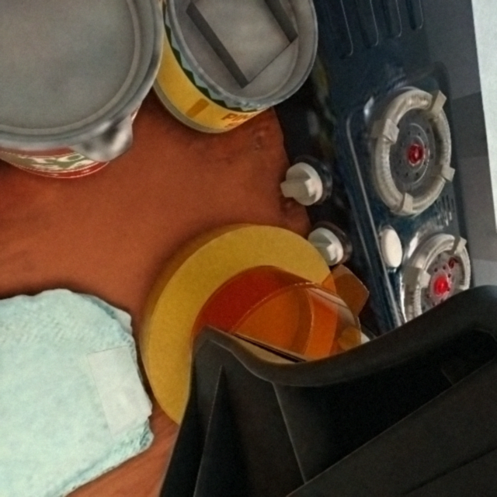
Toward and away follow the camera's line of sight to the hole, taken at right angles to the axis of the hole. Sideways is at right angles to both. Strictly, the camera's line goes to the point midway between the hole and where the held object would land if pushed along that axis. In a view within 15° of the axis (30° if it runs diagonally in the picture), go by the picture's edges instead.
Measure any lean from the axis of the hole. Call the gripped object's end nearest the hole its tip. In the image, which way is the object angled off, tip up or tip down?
Tip up
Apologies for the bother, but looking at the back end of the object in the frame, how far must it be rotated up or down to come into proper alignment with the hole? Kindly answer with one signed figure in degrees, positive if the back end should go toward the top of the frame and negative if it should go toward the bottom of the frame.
+5°
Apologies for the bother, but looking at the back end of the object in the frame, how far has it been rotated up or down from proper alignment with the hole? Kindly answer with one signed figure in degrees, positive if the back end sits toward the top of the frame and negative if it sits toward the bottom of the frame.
-5°
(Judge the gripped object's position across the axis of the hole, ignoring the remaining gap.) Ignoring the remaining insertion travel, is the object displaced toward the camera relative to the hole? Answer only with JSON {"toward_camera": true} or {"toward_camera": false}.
{"toward_camera": true}
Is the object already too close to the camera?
Yes
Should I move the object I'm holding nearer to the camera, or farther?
I should move it farther.
